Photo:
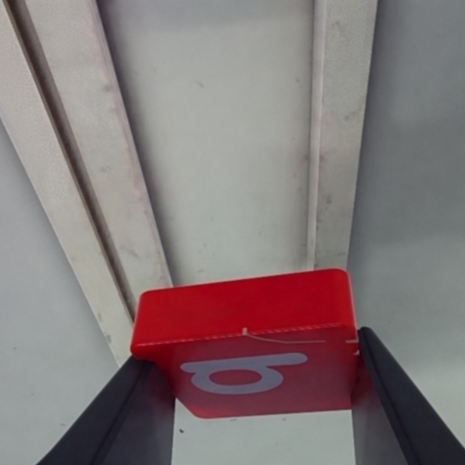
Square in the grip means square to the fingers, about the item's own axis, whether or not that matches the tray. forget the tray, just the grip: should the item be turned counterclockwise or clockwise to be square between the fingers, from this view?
clockwise
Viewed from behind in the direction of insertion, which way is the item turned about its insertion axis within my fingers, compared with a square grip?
Anticlockwise
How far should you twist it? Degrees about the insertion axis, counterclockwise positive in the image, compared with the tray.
-10
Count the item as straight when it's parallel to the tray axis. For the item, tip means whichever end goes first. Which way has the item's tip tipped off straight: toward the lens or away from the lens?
Toward the lens, by 9°.
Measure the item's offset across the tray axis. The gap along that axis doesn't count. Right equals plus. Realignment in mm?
1.7 mm
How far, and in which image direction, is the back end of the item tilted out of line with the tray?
15° to the left
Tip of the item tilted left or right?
Right
